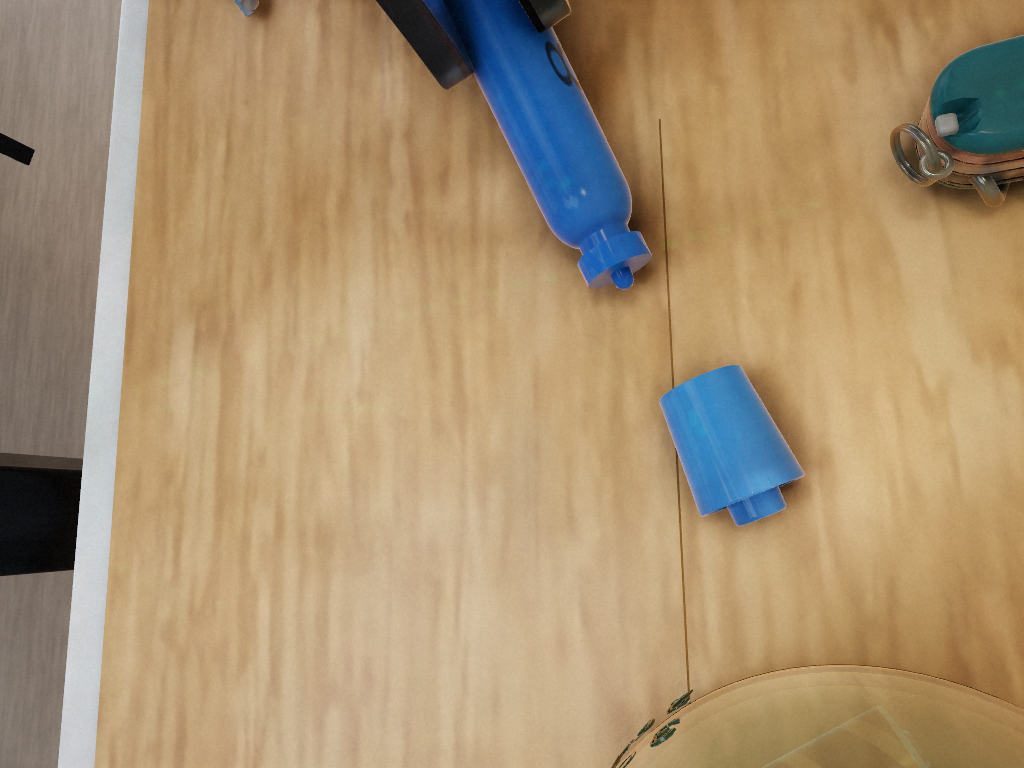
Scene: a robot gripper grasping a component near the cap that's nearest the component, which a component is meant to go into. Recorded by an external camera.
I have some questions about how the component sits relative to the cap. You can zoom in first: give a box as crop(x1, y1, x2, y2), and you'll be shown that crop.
crop(350, 70, 830, 550)
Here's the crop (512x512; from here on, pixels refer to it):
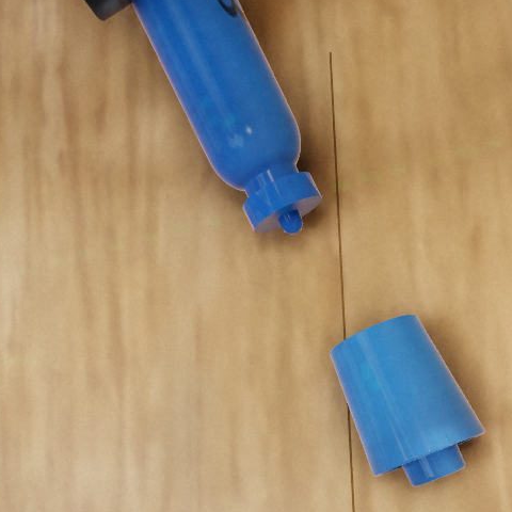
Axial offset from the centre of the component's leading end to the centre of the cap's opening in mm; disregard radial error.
21.9 mm
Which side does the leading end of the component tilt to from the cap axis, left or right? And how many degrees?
1 degree right
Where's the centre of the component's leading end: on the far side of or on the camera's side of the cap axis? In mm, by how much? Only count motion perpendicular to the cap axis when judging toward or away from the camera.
0.6 mm to the far side
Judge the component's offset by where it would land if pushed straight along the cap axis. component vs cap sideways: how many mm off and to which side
4.3 mm, left
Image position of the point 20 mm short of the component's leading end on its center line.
[248, 134]
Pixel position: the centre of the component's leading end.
[296, 232]
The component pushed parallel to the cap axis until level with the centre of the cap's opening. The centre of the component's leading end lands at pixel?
[348, 346]
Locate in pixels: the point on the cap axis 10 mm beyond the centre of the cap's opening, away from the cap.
[347, 281]
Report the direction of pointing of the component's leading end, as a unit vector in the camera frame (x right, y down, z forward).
[0.40, 0.90, -0.16]
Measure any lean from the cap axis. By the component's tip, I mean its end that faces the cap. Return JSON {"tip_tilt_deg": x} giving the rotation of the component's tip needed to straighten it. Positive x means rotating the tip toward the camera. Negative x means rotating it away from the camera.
{"tip_tilt_deg": 7}
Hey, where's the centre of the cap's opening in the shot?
[372, 334]
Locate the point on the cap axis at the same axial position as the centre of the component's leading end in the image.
[318, 221]
